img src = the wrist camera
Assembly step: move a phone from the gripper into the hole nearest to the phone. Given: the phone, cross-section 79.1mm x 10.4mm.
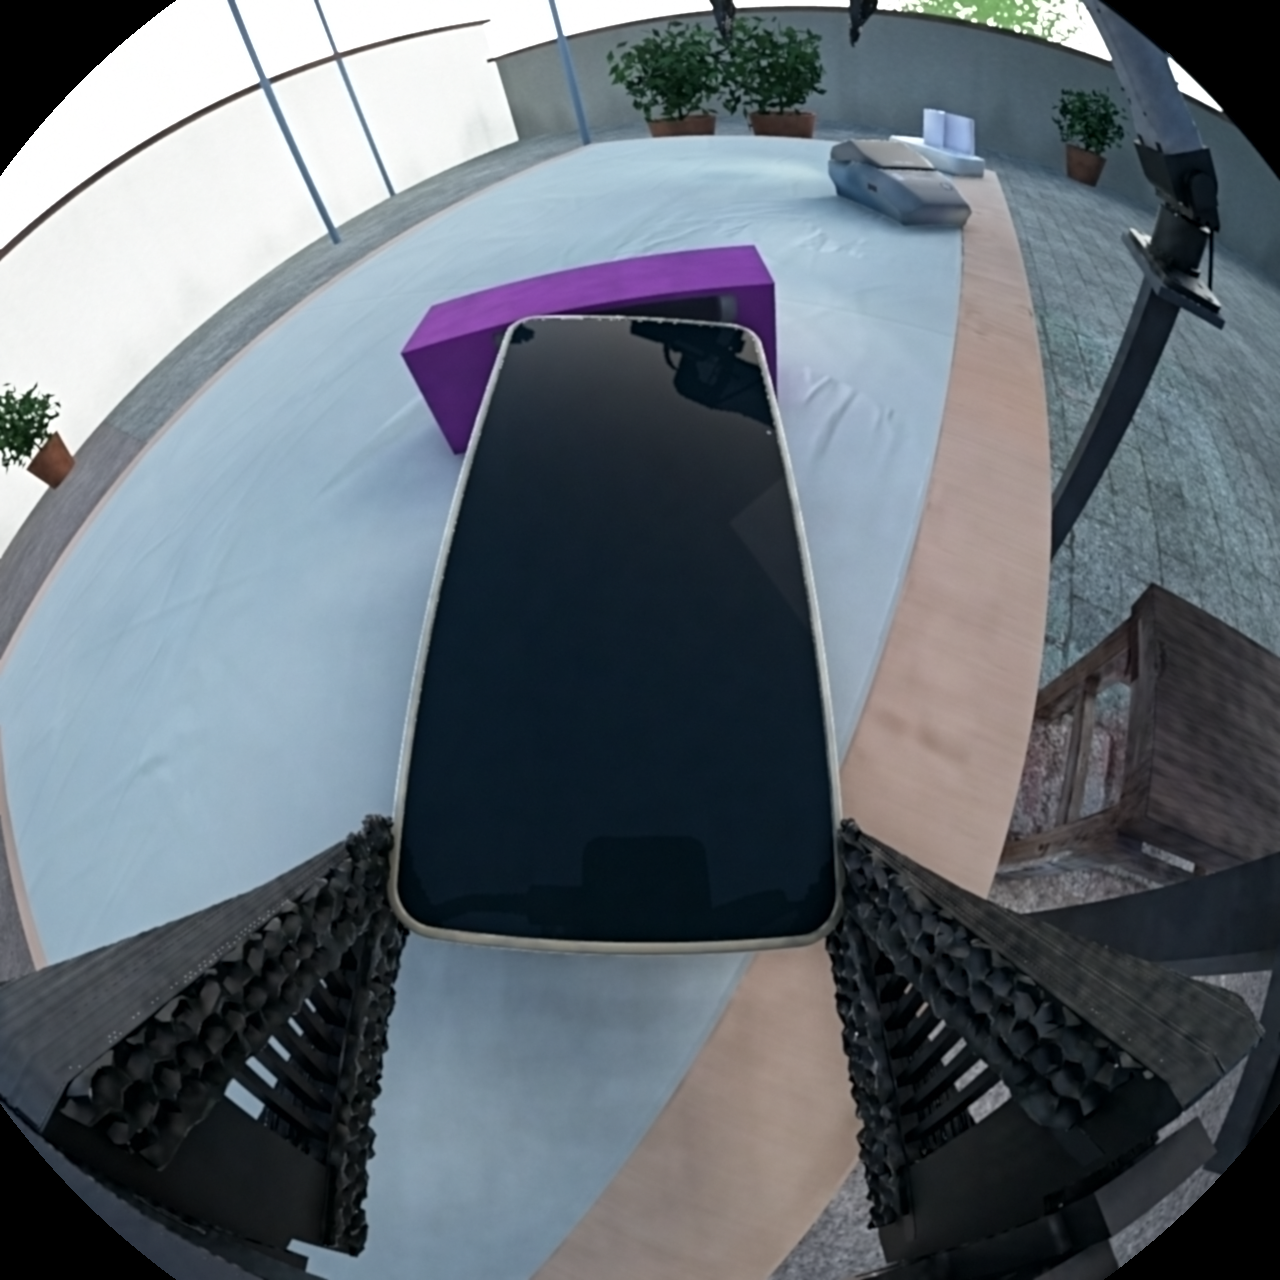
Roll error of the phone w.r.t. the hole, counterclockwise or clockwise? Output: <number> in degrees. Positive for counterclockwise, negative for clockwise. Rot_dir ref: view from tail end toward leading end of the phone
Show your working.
Across its leading end, its midline runs from [525, 327] to [742, 336]
Matched to the hole, that would run from [529, 346] to [743, 316]
So it's rolled about 13° clockwise
=> -13
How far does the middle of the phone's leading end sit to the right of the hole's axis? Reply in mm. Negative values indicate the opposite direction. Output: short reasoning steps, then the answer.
Leading end at [634, 328], hole at [612, 323]
Gap along the axis ≈ 22.1 mm
Pushed straight in, it lands at [634, 301]
Its miss has a component of 20.8 px right
Scale that way ≈ 2.8 px/mm
Offset = 20.8 / 2.8 = 7.4 mm
=> 7.4
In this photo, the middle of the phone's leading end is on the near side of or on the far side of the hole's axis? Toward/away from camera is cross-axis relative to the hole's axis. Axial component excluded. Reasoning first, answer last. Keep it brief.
Leading end at [634, 328], hole at [612, 323]
Gap along the axis ≈ 22.1 mm
Pushed straight in, it lands at [634, 301]
Its miss has a component of 23.3 px to the near side
Scale that way ≈ 2.38 px/mm
Offset = 23.3 / 2.38 = 9.8 mm
=> near side
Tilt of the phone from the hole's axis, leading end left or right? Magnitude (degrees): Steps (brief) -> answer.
Leading end at [634, 328]
50 mm back along its center line: [630, 426]
If it were straight, that would be at [632, 415]
The difference has a component of 1.1 px left
At about 3.91 px/mm, that's 1.1 / 3.91 = 0.3 mm
Its tail end leans asin(0.3 / 50) = 0° that way
=> 0 degrees
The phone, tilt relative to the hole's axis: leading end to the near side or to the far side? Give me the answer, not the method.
near side
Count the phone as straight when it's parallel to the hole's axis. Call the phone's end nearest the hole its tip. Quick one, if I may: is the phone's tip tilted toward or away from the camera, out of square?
Toward
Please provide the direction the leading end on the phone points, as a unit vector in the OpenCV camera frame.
[0.01, -0.90, 0.44]
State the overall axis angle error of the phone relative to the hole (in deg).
4 degrees
